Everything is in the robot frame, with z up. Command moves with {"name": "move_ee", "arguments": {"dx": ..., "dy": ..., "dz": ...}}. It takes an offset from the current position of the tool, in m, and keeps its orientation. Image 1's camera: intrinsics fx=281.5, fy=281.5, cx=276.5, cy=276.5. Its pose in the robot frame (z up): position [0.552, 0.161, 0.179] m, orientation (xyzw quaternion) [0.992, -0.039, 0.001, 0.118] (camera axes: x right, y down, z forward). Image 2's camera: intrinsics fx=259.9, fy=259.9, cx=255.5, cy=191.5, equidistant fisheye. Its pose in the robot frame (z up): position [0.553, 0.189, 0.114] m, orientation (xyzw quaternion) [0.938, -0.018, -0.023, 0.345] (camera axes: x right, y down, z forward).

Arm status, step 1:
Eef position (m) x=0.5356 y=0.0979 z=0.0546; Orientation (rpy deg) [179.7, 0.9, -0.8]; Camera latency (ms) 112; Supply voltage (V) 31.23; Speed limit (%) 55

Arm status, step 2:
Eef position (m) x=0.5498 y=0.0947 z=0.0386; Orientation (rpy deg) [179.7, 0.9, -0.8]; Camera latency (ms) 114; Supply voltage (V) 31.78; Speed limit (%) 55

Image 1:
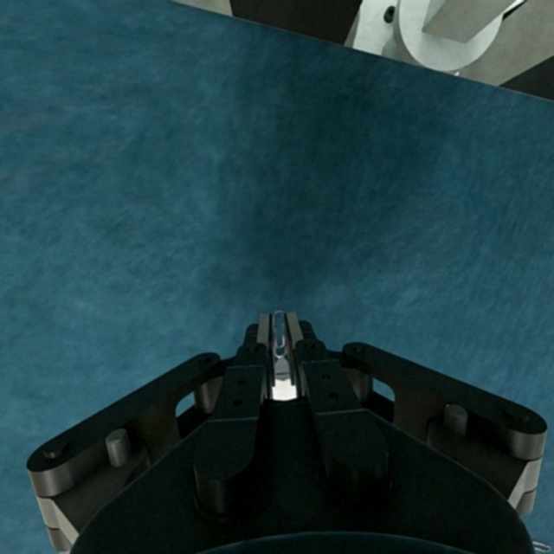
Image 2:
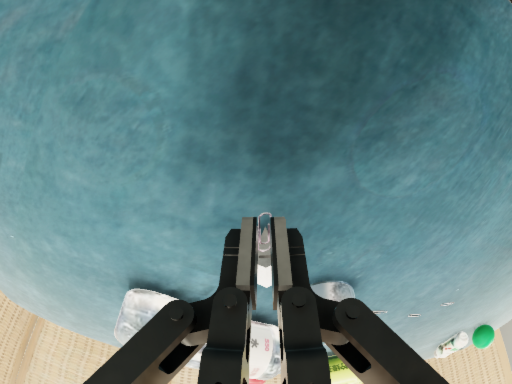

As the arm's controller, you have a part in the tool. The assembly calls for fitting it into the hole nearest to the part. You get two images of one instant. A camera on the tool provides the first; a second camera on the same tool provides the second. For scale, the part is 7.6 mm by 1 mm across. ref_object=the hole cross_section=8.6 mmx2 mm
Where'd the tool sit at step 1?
x=0.5356 y=0.0979 z=0.0546
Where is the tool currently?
x=0.5498 y=0.0947 z=0.0386
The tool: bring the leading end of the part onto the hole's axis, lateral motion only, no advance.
{"name": "move_ee", "arguments": {"dx": 0.0003, "dy": 0.0000, "dz": -0.0067}}
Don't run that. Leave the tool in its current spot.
{"name": "move_ee", "arguments": {"dx": 0.0000, "dy": 0.0000, "dz": 0.0000}}
